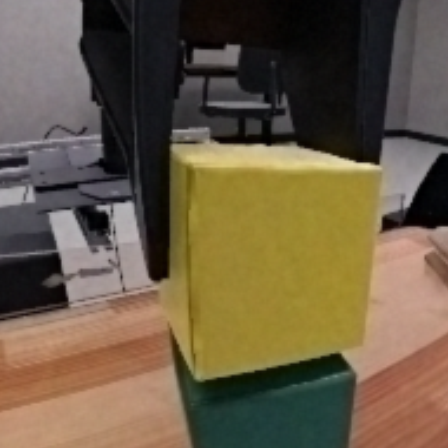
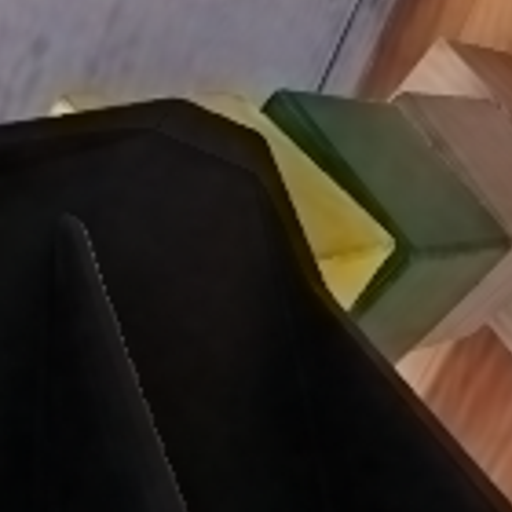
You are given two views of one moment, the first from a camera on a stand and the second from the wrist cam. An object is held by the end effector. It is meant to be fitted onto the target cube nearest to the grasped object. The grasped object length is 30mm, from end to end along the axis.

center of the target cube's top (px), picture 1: (251, 339)
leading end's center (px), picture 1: (252, 324)
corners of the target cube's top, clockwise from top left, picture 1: (165, 307), (298, 291), (361, 373), (183, 408)
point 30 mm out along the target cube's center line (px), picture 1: (250, 172)
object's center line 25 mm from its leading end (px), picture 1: (256, 182)
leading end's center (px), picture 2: (259, 249)
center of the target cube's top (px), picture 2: (273, 244)
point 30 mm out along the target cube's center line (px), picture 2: (92, 253)
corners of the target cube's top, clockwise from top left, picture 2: (275, 81), (415, 257), (270, 403), (157, 230)
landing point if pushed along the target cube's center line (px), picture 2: (273, 248)
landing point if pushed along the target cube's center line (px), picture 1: (253, 338)
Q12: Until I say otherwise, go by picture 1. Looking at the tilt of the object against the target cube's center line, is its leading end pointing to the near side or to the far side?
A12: near side
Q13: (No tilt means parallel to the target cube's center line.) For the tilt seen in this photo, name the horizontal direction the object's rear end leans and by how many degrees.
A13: Right, 2°
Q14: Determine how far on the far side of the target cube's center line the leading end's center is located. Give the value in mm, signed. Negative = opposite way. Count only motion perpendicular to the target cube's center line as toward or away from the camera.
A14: +0.5
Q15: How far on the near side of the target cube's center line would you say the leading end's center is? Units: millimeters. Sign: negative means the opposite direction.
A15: -0.5
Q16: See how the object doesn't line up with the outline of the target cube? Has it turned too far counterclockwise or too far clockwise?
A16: counterclockwise
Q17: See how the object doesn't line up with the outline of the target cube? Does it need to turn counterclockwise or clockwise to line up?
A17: clockwise
